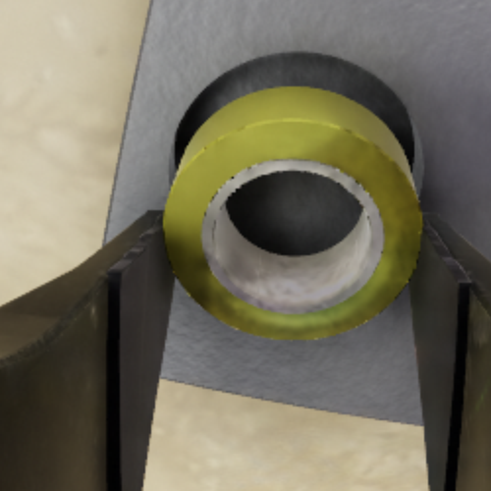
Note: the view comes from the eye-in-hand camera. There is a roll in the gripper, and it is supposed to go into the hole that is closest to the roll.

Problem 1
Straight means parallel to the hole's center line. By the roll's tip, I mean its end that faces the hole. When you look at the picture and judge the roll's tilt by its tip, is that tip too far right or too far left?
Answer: The tip is too far right.
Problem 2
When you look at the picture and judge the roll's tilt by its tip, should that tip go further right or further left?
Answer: The tip should go further left.
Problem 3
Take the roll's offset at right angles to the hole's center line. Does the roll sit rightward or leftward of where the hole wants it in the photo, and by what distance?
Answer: Leftward, 1 mm
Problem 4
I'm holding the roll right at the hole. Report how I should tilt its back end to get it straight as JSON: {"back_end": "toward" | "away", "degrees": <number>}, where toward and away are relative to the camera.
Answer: {"back_end": "toward", "degrees": 3}
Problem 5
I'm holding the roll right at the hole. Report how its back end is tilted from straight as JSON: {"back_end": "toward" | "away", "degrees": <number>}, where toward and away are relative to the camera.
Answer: {"back_end": "away", "degrees": 3}
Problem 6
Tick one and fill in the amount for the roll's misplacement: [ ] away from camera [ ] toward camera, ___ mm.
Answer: Away from camera, 3 mm
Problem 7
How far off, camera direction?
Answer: 3 mm too far from the camera.
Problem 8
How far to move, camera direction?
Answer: 3 mm toward the camera.
